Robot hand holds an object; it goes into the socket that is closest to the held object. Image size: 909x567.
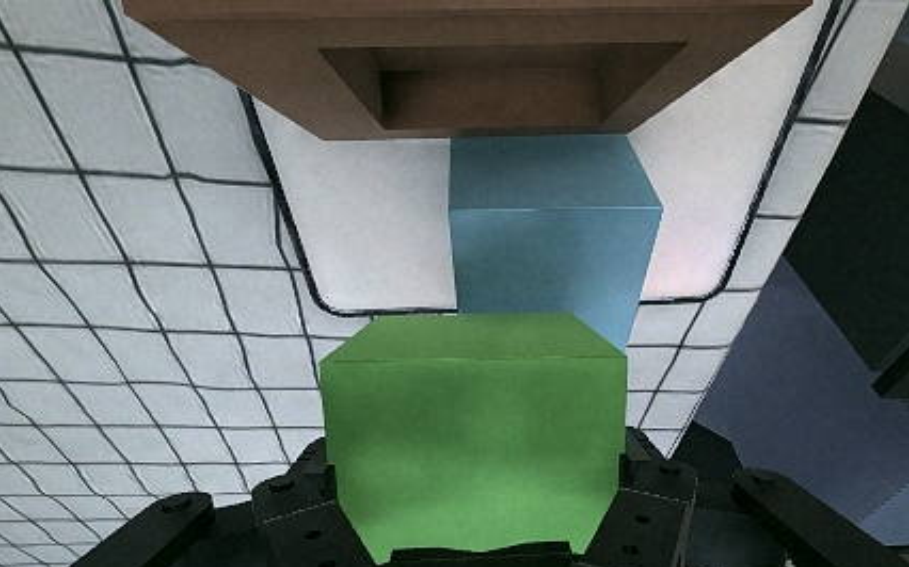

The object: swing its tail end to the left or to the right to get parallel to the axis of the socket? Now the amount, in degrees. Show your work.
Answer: Leading end at (475, 329)
50 mm back along its center line: (480, 483)
If it were straight, that would be at (483, 483)
The difference has a component of 3.0 px to the left
At about 3.15 px/mm, that's 3.0 / 3.15 = 1.0 mm
Its tail end leans asin(1.0 / 50) = 1° that way, so its leading end points to the right
Final answer: Right, 1 degree
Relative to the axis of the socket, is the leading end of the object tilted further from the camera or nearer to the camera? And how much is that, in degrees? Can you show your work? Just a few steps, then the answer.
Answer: If it were straight, the object would be seen about 100° from end-on
It's seen about 100° from end-on
Its tail end leans 100 - 100 = 0°
Final answer: 0 degrees
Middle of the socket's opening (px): (498, 97)
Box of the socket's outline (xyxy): [314, 41, 690, 130]
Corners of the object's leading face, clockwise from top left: (316, 361), (377, 315), (571, 310), (629, 351)
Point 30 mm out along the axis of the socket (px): (502, 209)
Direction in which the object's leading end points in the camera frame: [-0.02, -0.98, -0.20]
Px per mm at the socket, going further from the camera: 1.0
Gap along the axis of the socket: 64.4 mm
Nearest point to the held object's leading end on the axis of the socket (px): (506, 327)
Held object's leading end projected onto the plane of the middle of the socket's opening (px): (464, 96)
